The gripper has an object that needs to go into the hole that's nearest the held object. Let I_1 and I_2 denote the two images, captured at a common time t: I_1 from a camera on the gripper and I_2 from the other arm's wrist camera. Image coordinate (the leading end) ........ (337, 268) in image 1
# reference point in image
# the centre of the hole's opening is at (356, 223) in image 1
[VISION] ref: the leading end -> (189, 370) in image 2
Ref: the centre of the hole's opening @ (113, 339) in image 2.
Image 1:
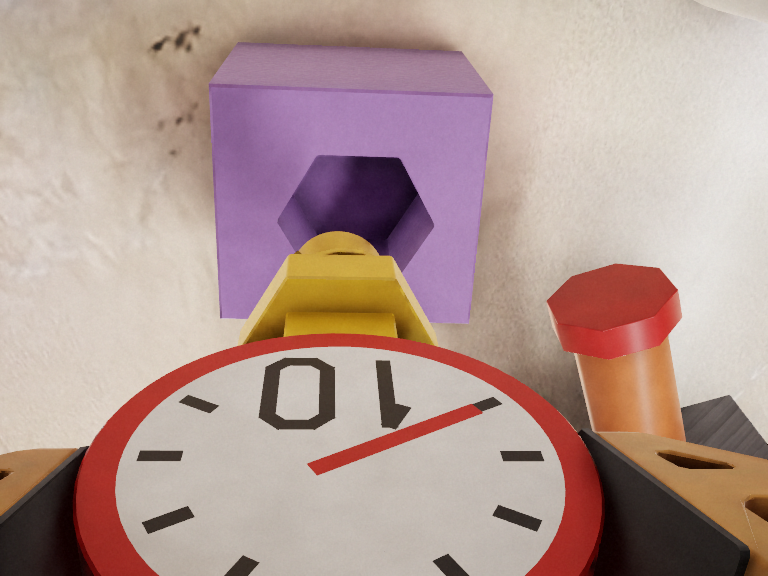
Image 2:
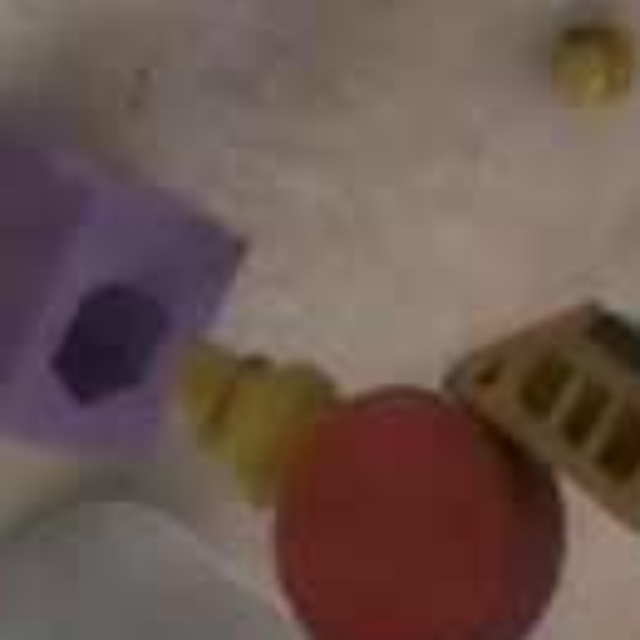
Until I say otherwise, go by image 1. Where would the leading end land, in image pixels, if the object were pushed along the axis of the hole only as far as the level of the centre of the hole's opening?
(338, 224)
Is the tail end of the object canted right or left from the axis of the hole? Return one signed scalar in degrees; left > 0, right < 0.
-1
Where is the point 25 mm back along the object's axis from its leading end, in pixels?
(339, 344)
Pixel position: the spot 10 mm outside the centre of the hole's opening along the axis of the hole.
(357, 244)
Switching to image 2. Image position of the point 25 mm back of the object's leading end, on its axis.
(281, 434)
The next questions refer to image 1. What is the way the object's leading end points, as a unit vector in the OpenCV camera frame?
[-0.06, -0.44, 0.90]
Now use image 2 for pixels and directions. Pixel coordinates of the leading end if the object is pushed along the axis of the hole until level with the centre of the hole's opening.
(119, 324)
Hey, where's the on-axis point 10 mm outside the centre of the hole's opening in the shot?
(147, 363)
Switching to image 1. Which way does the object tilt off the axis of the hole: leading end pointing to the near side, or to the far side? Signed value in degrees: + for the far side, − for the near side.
0
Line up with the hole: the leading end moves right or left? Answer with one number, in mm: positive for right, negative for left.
3.3
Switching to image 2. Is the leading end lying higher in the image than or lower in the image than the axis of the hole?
Higher
